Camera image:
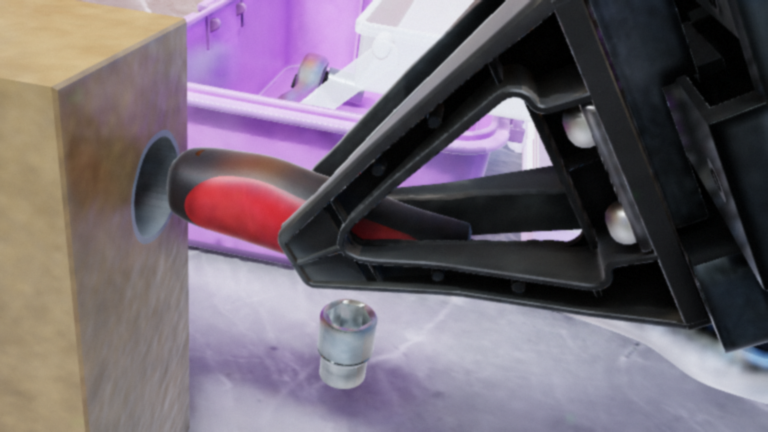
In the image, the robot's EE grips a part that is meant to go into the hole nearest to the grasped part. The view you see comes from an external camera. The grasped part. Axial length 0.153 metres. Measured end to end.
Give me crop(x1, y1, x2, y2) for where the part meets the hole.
crop(40, 0, 460, 420)
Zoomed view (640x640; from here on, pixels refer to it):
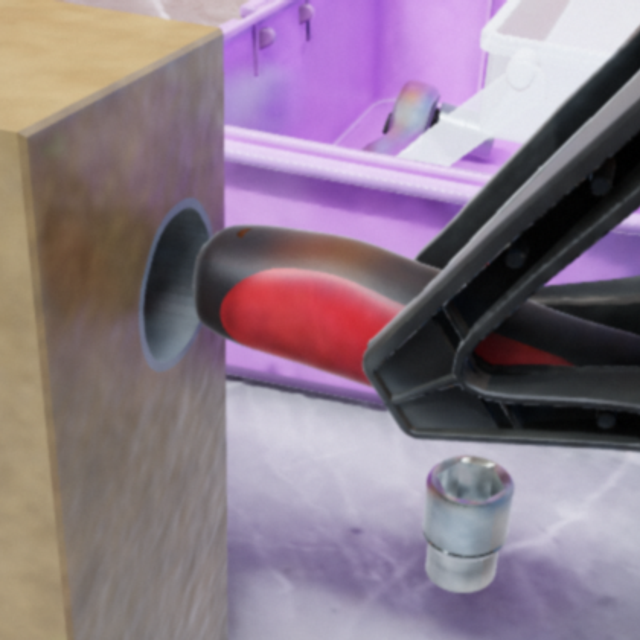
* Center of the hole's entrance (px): (179, 285)
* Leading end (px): (202, 268)
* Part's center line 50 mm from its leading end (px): (524, 361)
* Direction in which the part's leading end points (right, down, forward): [-0.96, -0.28, 0.04]
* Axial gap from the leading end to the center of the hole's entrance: 3 mm
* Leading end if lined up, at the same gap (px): (196, 288)
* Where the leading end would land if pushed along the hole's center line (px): (185, 265)

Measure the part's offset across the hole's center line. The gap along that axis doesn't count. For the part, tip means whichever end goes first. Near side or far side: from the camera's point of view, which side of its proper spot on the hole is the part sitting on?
Far side

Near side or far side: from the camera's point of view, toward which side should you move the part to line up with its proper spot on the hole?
Near side

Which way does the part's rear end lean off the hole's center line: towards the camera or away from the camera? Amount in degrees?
Away, 3°

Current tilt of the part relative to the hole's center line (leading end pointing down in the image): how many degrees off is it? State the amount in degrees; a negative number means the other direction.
-6
